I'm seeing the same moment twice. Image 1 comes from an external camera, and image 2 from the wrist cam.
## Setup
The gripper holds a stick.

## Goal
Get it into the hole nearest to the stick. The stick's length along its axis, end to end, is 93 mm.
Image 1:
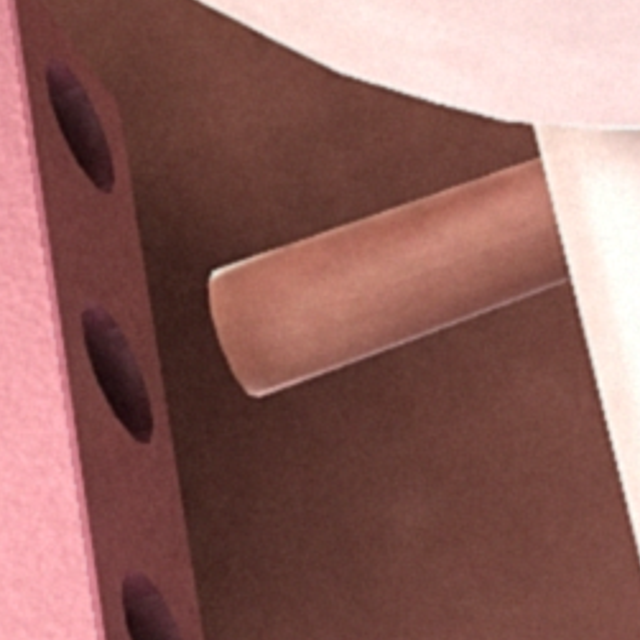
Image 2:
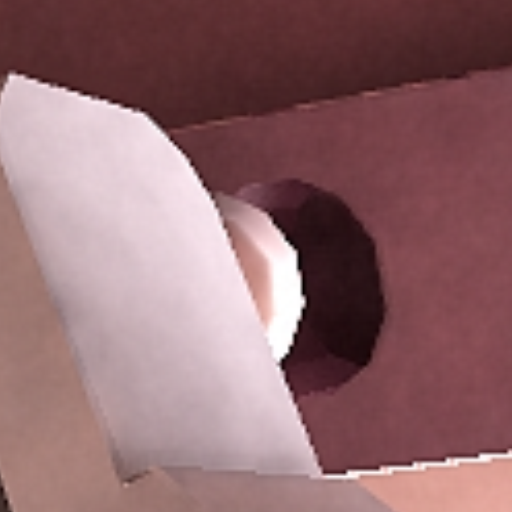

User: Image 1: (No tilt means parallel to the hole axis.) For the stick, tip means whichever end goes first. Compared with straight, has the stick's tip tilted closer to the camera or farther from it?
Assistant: Farther from the camera.
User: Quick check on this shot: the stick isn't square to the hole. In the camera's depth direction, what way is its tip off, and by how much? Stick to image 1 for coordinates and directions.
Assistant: Away from the camera, 2°
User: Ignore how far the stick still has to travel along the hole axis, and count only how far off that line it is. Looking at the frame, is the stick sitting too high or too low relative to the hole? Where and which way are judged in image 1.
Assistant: Too low
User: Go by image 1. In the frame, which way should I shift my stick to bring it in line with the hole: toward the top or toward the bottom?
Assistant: top
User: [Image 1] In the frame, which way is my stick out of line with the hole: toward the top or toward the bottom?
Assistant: bottom
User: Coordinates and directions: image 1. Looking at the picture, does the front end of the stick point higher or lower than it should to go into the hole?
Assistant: higher
